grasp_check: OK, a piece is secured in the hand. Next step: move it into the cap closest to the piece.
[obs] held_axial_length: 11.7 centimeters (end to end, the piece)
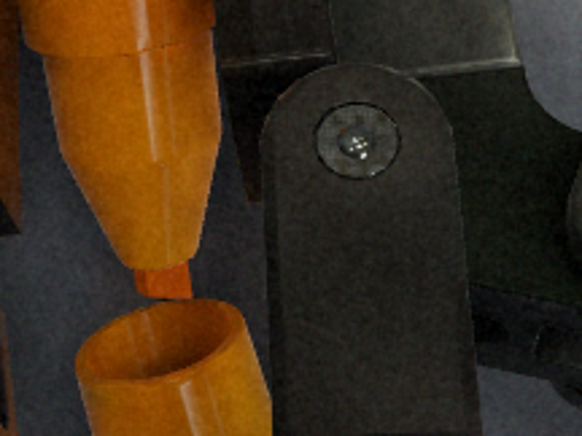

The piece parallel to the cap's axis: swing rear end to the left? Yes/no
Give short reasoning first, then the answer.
Leading end at (171, 302)
20 mm back along its center line: (139, 92)
If it were straight, that would be at (111, 97)
The difference has a component of 28.7 px to the right
At about 11.84 px/mm, that's 28.7 / 11.84 = 2.4 mm
Its rear end leans asin(2.4 / 20) = 7° that way, so its leading end points to the left
=> Yes

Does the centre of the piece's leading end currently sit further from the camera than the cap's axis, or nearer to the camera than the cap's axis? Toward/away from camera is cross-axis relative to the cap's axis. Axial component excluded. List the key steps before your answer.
Leading end at (171, 302), cap at (158, 340)
Gap along the axis ≈ 4.1 mm
Pushed straight in, it lands at (182, 342)
Its miss has a component of 8.9 px nearer to the camera
Scale that way ≈ 4.98 px/mm
Offset = 8.9 / 4.98 = 1.8 mm
=> Nearer

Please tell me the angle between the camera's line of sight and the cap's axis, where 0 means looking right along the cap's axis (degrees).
64
